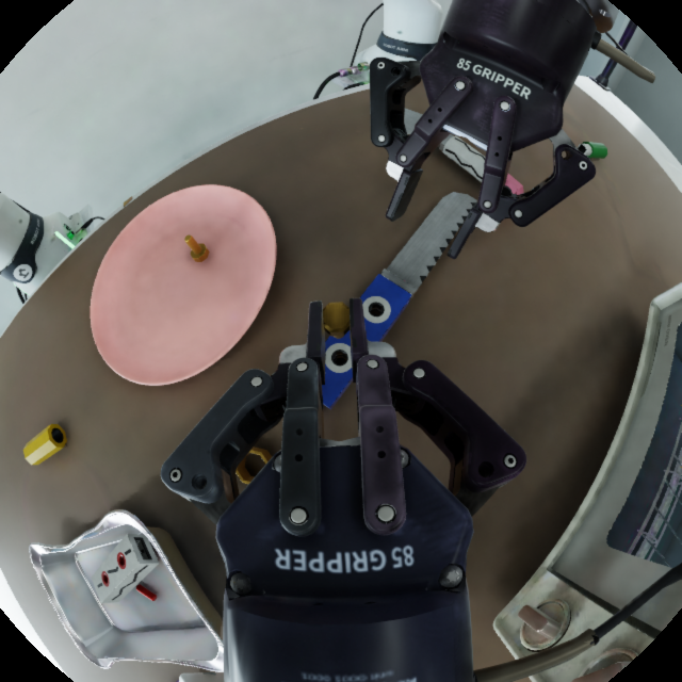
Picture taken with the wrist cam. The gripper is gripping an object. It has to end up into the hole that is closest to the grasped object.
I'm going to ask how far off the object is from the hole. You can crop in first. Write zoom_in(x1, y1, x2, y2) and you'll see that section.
zoom_in(300, 280, 410, 390)
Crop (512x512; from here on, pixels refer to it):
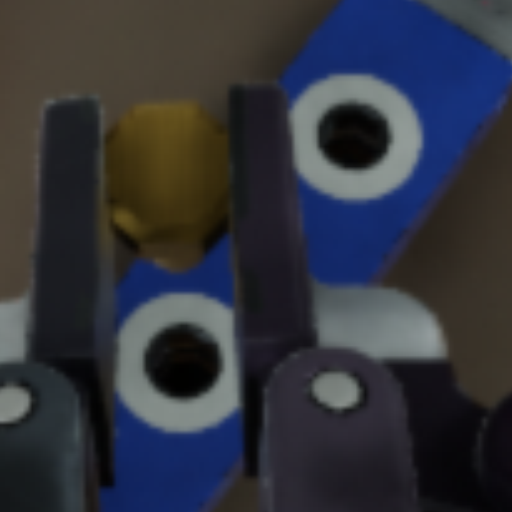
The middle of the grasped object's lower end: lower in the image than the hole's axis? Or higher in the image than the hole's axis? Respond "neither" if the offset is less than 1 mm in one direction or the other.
higher
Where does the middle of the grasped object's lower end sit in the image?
[179, 245]
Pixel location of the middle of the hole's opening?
[182, 361]
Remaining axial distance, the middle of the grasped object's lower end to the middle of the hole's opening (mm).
Unclear from nearly end-on: about 22 to 44 mm. A look from the side would help.
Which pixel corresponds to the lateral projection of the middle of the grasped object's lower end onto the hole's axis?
[175, 313]
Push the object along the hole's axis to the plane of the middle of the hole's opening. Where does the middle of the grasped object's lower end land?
[186, 302]
